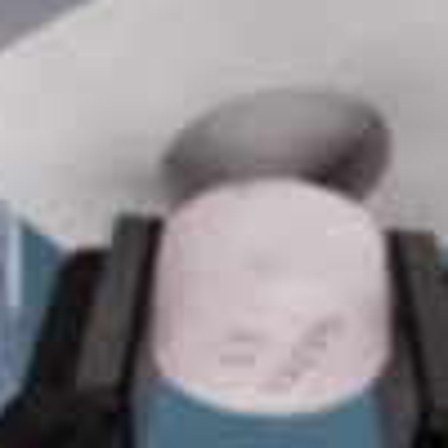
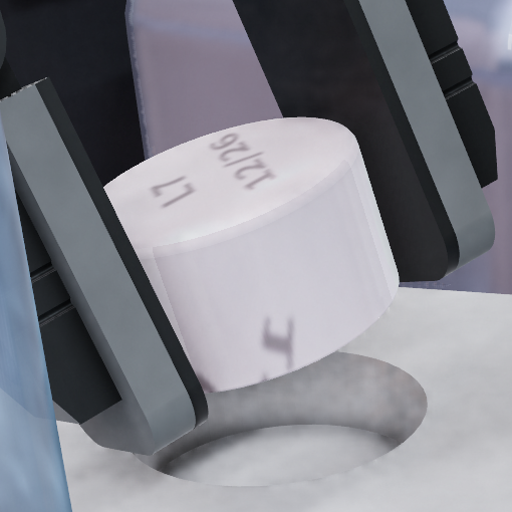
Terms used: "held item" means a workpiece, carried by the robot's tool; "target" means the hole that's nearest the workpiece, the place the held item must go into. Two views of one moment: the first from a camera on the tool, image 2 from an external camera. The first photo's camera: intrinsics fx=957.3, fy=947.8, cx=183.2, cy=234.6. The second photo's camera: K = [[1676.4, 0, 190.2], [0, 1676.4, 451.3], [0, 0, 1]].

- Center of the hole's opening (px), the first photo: [274, 169]
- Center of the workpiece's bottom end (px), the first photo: [271, 256]
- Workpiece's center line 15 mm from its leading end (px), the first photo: [270, 341]
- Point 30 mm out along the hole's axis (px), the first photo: [313, 340]
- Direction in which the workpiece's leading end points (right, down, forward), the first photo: [0.07, -0.75, 0.66]
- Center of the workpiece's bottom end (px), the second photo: [258, 319]
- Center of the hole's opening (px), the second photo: [274, 413]
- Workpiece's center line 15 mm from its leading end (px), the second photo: [216, 196]
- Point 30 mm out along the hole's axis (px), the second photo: [246, 164]
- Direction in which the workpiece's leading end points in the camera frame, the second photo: [0.32, 0.83, 0.45]
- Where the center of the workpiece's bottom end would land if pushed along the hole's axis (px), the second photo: [270, 429]
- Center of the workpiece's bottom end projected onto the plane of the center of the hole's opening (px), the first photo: [256, 184]
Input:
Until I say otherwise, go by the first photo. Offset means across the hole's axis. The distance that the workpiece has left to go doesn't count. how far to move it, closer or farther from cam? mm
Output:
closer, 2.6 mm
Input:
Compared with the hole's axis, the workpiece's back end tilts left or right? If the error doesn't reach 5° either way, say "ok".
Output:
Left
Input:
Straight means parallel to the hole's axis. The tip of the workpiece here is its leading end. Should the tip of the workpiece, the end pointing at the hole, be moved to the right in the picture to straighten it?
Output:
No
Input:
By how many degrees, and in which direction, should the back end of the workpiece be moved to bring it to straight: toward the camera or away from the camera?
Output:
7°, away from the camera
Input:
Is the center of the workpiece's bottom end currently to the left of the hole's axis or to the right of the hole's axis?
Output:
Left
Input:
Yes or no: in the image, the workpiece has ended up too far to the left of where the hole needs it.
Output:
Yes
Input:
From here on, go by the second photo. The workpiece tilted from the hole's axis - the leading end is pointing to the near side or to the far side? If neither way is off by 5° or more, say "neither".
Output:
neither
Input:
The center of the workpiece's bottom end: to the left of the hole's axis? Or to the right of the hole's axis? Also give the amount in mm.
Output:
Left, 0.6 mm
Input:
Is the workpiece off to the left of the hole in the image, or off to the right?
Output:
It's off to the left.
